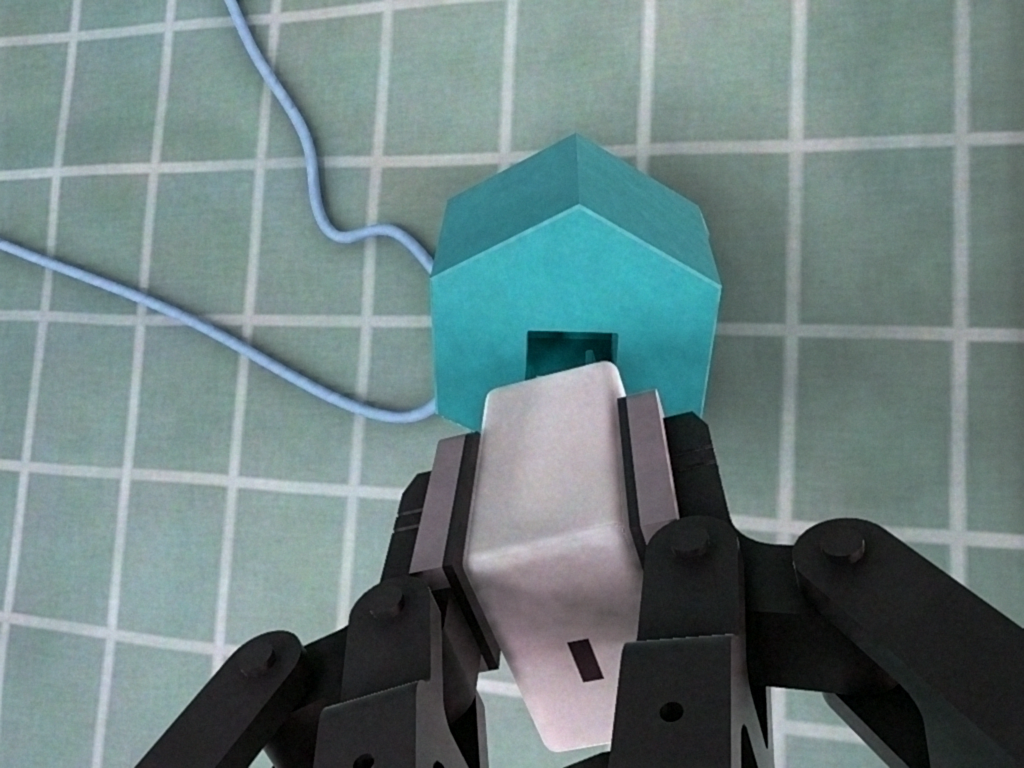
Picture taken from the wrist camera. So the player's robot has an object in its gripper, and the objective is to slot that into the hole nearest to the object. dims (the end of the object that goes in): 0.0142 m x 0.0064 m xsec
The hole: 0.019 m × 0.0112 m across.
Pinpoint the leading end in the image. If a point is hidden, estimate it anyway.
(562, 370)
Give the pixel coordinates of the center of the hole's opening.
(571, 354)
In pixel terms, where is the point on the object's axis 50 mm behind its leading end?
(560, 526)
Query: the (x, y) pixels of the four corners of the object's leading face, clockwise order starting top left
(525, 365), (592, 348), (600, 374), (534, 391)
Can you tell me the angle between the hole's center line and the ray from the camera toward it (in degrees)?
32.8°
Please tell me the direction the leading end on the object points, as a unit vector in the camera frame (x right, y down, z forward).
[0.05, -0.52, 0.86]
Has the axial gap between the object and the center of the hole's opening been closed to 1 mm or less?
no
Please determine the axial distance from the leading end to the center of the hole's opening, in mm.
5.1 mm
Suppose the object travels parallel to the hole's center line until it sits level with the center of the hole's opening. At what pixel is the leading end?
(562, 356)
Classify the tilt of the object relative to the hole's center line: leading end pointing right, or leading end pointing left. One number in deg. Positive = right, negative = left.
+0.7
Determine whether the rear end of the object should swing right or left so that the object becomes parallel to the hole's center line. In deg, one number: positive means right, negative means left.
+0.7
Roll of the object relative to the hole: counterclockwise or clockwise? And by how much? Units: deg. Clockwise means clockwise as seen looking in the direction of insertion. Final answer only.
counterclockwise, 18.9°
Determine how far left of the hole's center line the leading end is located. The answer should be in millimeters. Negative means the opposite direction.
+1.8
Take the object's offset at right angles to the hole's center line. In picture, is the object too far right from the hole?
No
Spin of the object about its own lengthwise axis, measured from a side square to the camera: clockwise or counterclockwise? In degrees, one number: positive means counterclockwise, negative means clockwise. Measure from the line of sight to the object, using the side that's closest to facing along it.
+17.5
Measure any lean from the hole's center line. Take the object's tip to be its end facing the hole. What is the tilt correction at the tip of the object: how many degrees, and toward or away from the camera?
3.5° toward the camera
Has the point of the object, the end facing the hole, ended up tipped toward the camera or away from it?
Away from it
